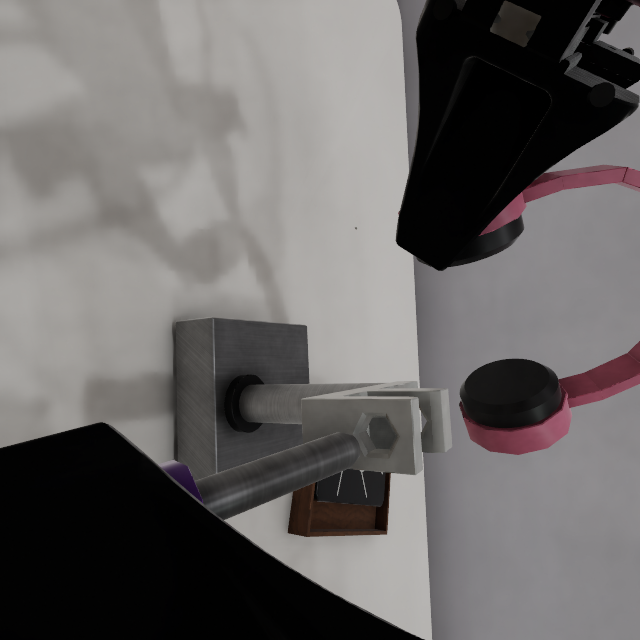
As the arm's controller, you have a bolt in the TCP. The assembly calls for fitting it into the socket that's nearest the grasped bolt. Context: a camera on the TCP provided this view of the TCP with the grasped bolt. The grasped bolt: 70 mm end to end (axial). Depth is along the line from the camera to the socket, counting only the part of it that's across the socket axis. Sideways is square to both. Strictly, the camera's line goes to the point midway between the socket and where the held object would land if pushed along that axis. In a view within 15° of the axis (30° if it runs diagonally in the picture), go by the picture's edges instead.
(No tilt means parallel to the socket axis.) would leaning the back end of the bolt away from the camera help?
no

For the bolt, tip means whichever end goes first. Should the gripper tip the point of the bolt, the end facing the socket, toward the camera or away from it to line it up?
Away from it
